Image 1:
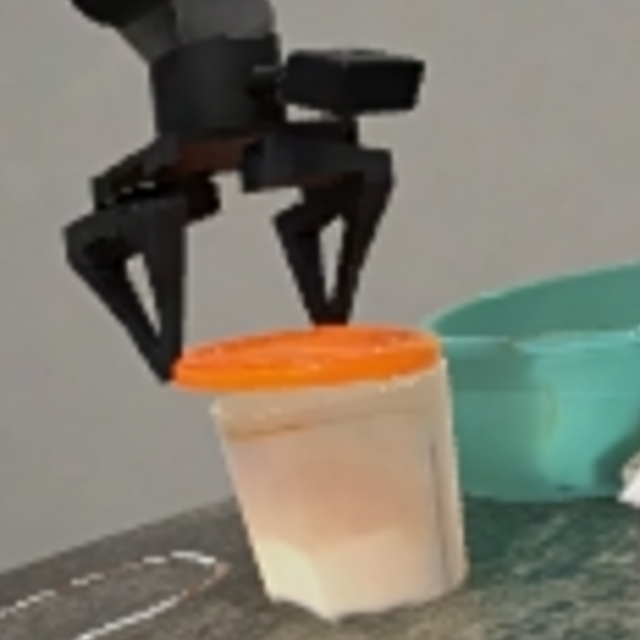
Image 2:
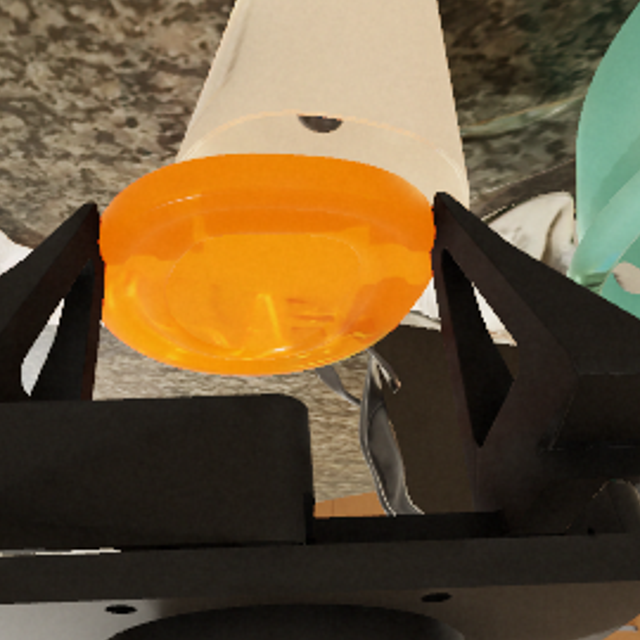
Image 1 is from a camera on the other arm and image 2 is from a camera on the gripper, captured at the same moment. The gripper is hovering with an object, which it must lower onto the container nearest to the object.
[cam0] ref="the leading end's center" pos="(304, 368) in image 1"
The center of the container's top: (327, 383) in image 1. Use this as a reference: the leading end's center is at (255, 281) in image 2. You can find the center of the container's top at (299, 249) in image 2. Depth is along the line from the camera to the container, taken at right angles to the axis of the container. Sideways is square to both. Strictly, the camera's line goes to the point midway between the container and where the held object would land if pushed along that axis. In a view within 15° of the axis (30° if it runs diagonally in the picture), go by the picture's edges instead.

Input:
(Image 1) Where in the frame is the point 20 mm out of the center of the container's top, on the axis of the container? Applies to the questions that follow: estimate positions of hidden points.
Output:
(320, 339)

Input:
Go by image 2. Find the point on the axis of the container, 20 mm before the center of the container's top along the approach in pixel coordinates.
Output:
(294, 304)

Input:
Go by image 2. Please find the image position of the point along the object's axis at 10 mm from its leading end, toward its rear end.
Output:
(256, 310)

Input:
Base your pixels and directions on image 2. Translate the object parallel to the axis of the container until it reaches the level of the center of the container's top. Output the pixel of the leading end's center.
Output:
(259, 253)

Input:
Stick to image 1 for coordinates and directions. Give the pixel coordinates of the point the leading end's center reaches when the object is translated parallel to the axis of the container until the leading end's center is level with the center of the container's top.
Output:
(308, 391)

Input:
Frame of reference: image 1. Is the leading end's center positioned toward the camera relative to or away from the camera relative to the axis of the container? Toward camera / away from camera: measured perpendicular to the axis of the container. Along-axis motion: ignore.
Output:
Toward

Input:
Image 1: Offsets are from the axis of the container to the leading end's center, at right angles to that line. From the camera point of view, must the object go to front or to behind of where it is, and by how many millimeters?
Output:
To behind, 10.7 mm

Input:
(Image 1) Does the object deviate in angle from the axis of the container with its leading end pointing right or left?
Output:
Left

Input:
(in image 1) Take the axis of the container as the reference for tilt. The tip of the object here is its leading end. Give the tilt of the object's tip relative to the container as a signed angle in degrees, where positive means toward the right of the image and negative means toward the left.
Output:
-8°

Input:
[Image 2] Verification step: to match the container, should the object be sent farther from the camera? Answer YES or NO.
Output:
NO

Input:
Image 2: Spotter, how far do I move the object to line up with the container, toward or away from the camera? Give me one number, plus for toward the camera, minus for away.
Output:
+4.3 mm
